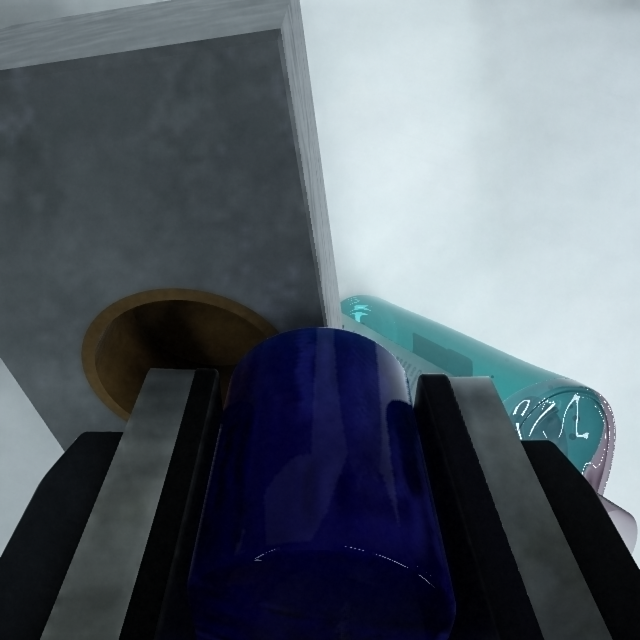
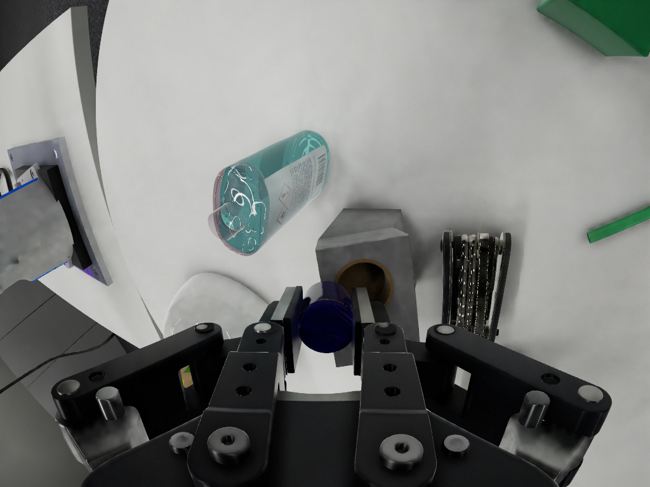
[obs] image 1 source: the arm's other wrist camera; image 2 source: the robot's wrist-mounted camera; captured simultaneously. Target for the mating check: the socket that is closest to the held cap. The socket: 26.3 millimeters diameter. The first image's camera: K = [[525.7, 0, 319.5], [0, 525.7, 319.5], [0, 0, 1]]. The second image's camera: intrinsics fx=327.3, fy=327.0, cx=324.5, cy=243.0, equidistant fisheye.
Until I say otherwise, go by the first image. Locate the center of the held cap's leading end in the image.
[319, 398]
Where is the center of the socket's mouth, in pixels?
[191, 375]
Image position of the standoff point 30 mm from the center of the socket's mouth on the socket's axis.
[130, 597]
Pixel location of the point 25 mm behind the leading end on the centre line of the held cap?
[316, 606]
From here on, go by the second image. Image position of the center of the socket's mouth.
[363, 288]
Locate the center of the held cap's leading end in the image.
[326, 303]
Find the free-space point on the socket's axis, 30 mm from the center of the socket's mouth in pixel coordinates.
[371, 309]
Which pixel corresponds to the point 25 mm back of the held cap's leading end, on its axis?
[326, 326]
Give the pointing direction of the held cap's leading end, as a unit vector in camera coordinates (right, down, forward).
[0.01, -0.18, 0.98]
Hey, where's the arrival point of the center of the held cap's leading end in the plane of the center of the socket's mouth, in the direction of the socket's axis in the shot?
[326, 298]
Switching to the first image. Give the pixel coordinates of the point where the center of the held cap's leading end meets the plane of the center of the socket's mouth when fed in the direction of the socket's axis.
[319, 354]
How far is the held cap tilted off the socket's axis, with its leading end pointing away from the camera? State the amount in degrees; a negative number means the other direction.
2.4
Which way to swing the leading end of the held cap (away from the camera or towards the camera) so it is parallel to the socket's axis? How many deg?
Towards, 2.4°
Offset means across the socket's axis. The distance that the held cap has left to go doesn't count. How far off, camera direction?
7.3 mm too close to the camera.
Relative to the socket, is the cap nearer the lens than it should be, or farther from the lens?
Nearer
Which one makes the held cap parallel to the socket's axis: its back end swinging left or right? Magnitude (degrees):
Right, 0.8°
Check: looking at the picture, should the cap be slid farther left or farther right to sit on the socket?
Farther left
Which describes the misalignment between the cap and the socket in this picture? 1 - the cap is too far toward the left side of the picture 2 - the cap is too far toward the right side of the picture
2
